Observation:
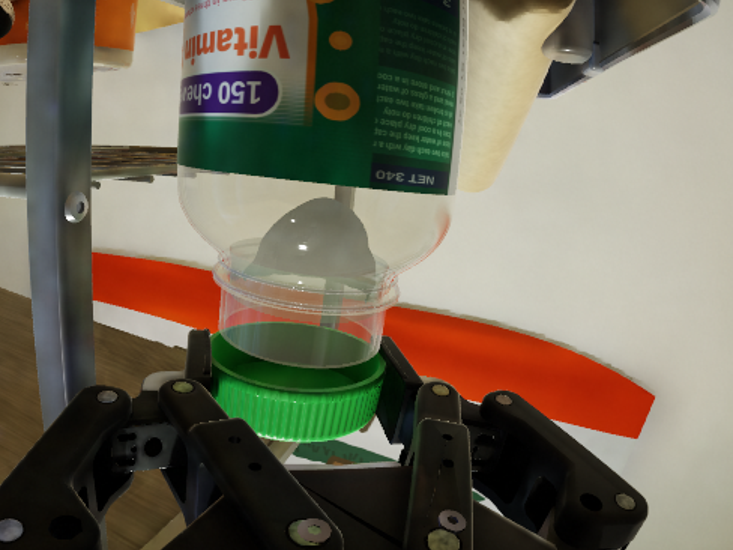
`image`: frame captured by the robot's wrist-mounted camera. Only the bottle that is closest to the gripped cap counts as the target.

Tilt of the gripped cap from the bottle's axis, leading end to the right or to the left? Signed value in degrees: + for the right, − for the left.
-1
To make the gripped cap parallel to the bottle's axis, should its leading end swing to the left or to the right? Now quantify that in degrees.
1 deg right
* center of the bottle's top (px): [299, 332]
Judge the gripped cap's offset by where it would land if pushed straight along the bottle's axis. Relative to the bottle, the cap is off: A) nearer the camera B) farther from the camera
B
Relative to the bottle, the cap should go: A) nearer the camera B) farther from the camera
A
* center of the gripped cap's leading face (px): [295, 350]
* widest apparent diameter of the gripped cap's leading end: 184 px
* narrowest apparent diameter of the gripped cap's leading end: 69 px
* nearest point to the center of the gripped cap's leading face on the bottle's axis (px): [296, 356]
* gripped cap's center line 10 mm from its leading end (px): [291, 379]
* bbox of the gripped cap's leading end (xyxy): [202, 321, 386, 392]
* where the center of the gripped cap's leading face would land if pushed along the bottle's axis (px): [298, 327]
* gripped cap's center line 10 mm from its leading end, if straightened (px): [291, 378]
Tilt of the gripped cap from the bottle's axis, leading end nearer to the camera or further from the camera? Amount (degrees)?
3 deg further
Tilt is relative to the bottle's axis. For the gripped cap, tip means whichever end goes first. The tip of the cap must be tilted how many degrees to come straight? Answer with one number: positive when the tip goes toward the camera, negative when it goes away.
+3°
